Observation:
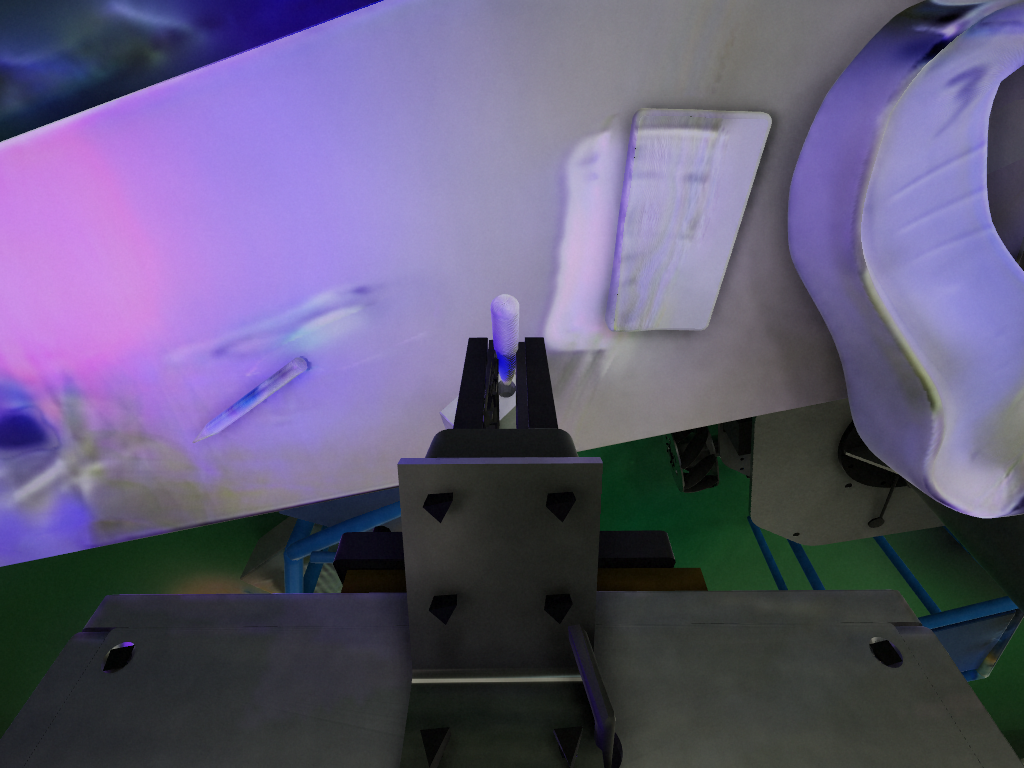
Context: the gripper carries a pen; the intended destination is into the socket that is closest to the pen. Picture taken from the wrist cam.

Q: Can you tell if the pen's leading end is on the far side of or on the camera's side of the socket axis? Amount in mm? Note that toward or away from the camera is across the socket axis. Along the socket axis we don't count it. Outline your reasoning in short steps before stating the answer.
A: Leading end at (507, 382), socket at (506, 388)
Gap along the axis ≈ 24.0 mm
Pushed straight in, it lands at (506, 403)
Its miss has a component of 14.9 px towards the camera
Scale that way ≈ 2.06 px/mm
Offset = 14.9 / 2.06 = 7.2 mm
Answer: Camera's side, 7.2 mm
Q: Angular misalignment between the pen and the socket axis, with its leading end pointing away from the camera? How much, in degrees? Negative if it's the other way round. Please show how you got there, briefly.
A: Leading end at (507, 382)
50 mm back along its center line: (505, 324)
If it were straight, that would be at (508, 317)
The difference has a component of 7.7 px towards the camera
At about 2.88 px/mm, that's 7.7 / 2.88 = 2.7 mm
Its back end leans asin(2.7 / 50) = 3° that way, so its leading end points away from the camera
Answer: 3
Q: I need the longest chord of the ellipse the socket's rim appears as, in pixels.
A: 20 px
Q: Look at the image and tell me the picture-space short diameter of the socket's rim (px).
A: 18 px
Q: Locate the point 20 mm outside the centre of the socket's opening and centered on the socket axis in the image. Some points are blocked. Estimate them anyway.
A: (506, 369)
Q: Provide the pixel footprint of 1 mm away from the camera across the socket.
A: 2.0
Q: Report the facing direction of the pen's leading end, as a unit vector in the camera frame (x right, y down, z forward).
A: [0.00, 0.34, 0.94]
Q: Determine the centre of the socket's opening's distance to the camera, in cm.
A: 21.3 cm
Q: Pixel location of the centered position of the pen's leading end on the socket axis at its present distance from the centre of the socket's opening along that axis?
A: (506, 365)
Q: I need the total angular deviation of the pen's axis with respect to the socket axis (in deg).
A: 3 degrees
